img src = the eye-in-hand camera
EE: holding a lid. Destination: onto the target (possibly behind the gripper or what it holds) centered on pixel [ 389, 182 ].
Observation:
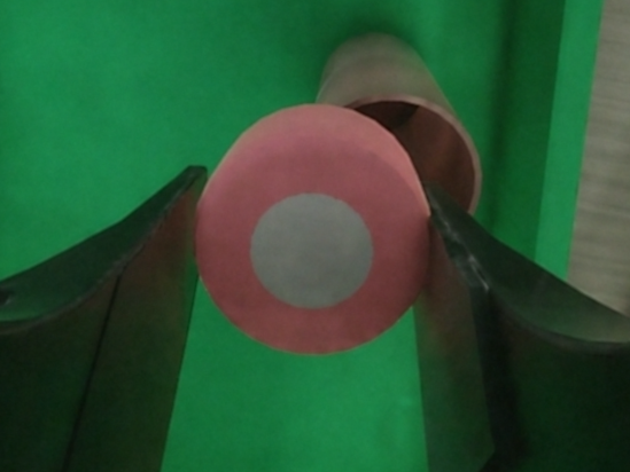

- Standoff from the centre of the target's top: 10.3 mm
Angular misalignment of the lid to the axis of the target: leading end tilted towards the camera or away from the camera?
Away
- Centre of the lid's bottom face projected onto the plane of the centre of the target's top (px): (319, 189)
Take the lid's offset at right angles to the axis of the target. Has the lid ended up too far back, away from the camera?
Yes
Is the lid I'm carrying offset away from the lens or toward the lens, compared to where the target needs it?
It's offset away from the lens.
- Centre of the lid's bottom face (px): (317, 206)
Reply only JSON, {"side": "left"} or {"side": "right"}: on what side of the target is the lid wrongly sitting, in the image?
{"side": "left"}
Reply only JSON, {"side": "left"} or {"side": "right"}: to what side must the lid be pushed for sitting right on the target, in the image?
{"side": "right"}
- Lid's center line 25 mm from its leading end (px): (311, 251)
